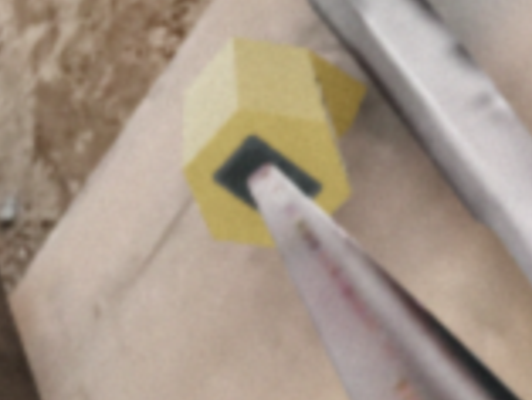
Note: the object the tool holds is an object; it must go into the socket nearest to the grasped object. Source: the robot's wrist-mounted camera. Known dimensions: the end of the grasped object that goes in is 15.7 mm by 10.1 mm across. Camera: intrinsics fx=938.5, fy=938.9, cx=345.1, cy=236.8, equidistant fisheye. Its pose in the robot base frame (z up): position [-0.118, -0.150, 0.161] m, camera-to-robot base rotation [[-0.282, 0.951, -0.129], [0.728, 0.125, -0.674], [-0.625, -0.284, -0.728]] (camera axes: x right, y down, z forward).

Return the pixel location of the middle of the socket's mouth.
(268, 182)
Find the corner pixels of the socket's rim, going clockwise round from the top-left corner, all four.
(254, 139), (317, 186), (281, 224), (217, 178)
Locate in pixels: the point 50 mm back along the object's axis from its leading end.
(407, 364)
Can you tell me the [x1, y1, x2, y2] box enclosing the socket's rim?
[217, 139, 317, 224]
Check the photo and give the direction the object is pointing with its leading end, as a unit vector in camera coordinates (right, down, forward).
[-0.40, -0.51, 0.76]
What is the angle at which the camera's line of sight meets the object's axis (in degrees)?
36°
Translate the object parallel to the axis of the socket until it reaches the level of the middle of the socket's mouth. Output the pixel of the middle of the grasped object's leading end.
(272, 144)
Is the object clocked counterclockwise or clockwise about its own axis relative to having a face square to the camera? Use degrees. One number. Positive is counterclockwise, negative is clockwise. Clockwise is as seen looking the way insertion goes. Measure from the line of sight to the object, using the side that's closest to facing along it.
8
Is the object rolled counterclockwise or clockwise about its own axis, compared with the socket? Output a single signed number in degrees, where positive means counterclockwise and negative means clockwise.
-9
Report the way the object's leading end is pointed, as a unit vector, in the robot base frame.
[-0.47, -0.87, -0.16]
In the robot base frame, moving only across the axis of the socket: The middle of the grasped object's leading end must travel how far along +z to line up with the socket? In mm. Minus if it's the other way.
-4
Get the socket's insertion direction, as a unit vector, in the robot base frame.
[-0.57, -0.73, -0.38]
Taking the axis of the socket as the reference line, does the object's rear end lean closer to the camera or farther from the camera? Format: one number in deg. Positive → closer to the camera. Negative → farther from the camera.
-3
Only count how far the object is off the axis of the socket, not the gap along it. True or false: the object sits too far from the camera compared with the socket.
False
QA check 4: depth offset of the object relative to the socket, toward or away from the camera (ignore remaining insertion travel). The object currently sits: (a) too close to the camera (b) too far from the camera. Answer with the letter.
a
